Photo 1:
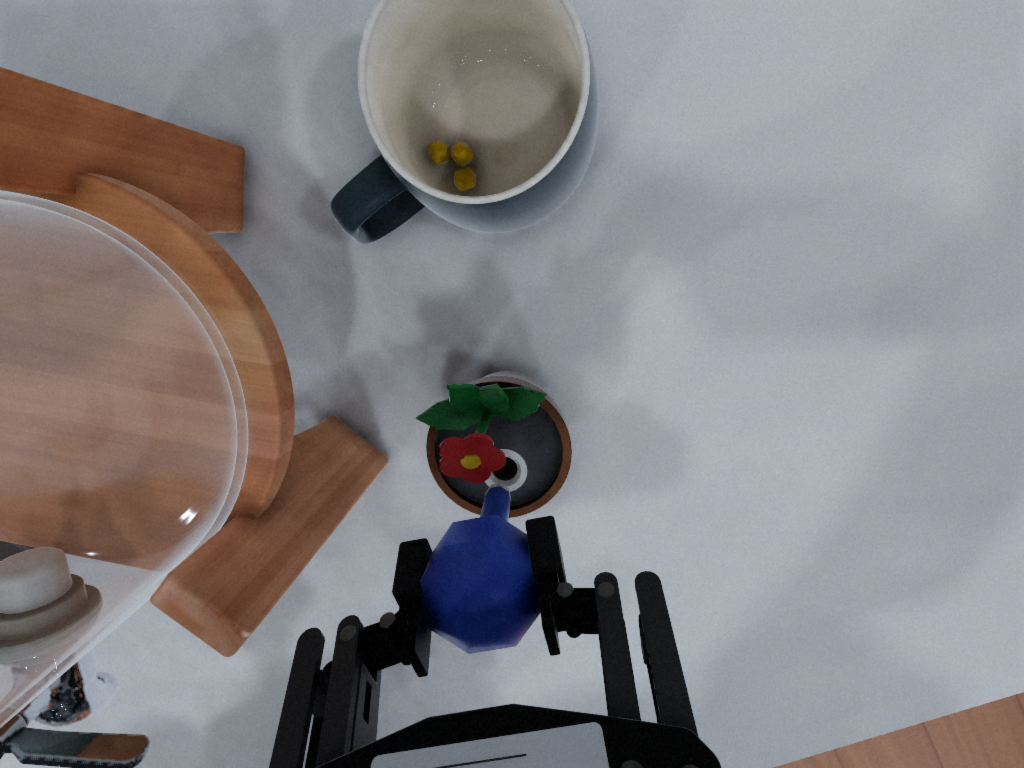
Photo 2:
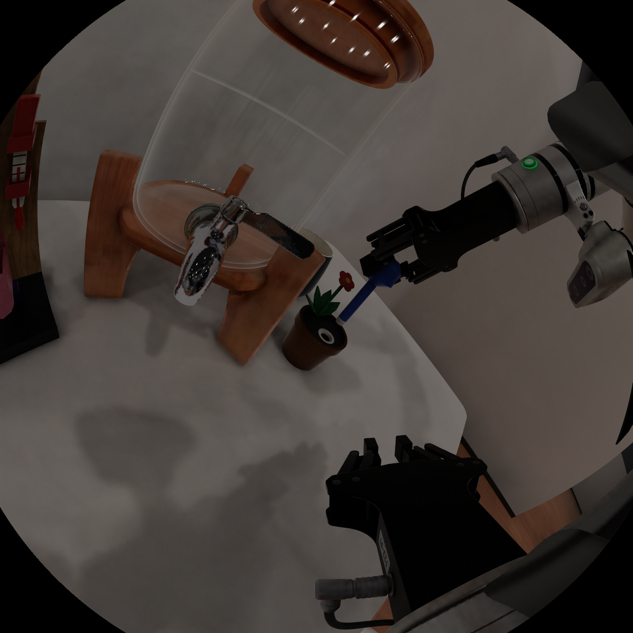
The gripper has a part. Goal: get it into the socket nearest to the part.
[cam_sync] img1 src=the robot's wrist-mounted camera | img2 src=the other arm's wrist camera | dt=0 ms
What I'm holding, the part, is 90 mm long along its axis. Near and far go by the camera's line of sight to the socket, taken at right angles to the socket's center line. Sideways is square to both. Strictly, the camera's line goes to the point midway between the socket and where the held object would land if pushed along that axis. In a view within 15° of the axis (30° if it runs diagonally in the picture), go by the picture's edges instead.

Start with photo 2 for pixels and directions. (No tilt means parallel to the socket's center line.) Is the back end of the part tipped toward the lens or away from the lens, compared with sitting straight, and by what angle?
Away from the lens, 6°
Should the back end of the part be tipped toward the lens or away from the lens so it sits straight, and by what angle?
Toward the lens, 6°
